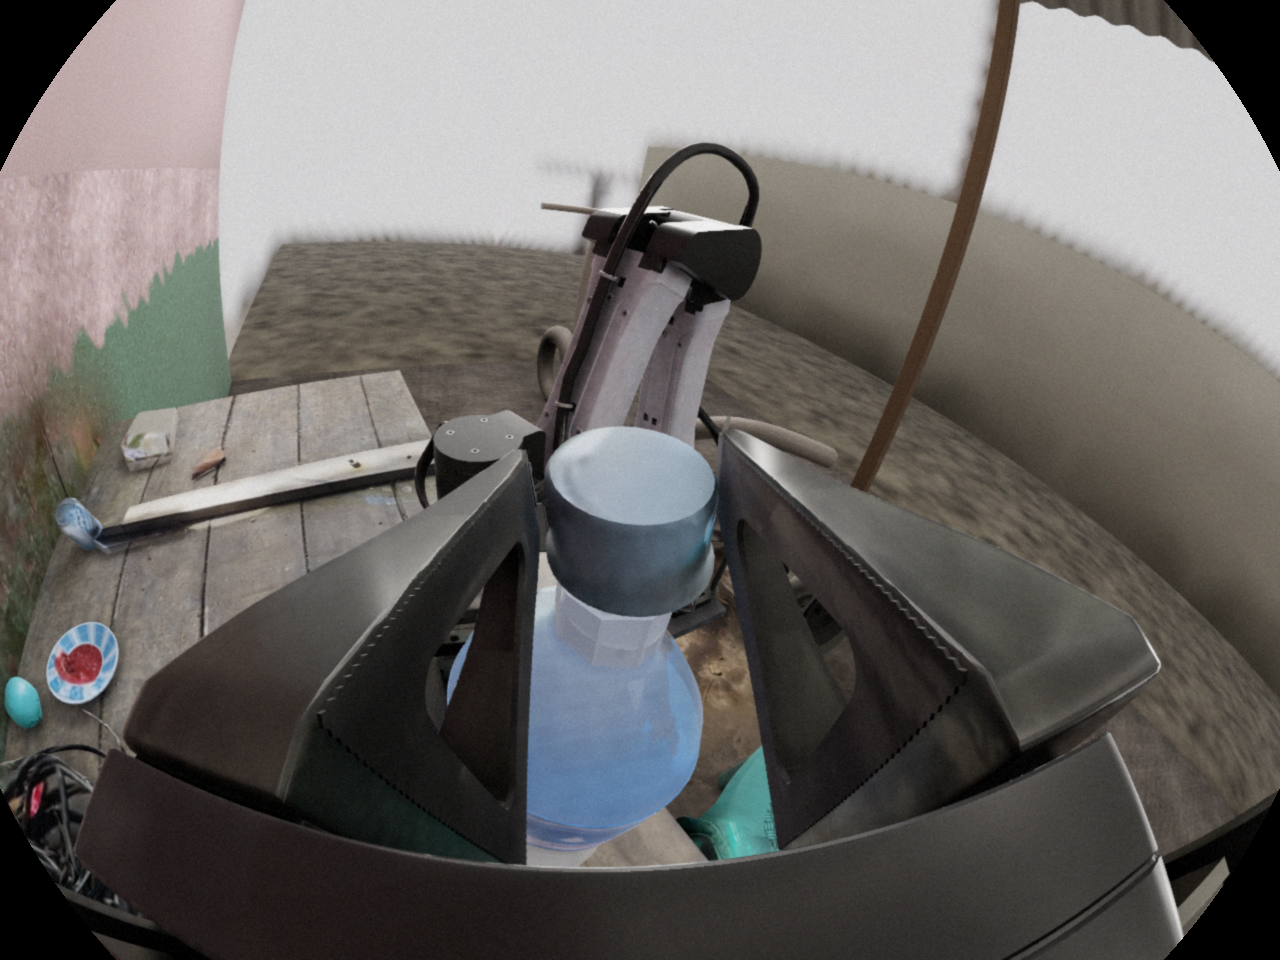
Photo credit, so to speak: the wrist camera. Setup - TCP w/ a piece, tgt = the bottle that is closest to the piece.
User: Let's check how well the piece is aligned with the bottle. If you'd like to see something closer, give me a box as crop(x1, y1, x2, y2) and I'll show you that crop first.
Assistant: crop(470, 410, 760, 700)
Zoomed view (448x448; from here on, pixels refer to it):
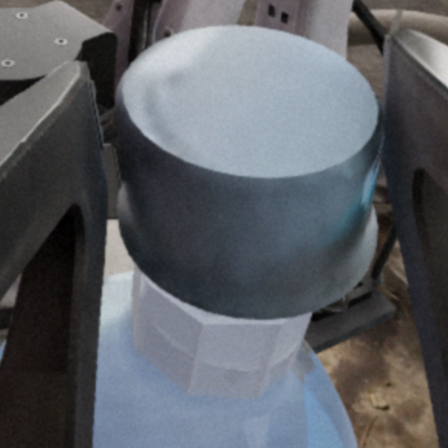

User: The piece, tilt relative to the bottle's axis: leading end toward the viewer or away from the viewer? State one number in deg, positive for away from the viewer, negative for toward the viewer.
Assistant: 6

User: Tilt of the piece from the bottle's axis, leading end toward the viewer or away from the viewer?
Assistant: Away

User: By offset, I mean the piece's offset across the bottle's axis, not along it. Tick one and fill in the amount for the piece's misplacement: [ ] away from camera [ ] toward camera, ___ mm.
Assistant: Toward camera, 6.0 mm

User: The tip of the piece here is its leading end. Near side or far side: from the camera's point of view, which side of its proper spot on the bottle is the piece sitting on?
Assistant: Near side

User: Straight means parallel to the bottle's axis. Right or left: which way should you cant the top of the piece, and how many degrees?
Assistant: Right, 5 degrees

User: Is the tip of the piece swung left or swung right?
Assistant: It's swung right.

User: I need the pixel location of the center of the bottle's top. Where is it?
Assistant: (232, 254)

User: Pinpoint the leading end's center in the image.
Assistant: (247, 218)

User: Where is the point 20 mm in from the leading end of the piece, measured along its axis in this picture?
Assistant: (261, 96)

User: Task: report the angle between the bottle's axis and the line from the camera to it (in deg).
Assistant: 47°

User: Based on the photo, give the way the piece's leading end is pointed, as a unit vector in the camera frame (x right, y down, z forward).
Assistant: [-0.09, 0.79, 0.61]

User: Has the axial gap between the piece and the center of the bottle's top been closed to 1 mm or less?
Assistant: No

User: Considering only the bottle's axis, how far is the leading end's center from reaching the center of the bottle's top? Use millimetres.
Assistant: 12.7 mm

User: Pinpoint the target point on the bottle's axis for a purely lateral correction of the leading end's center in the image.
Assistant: (248, 189)
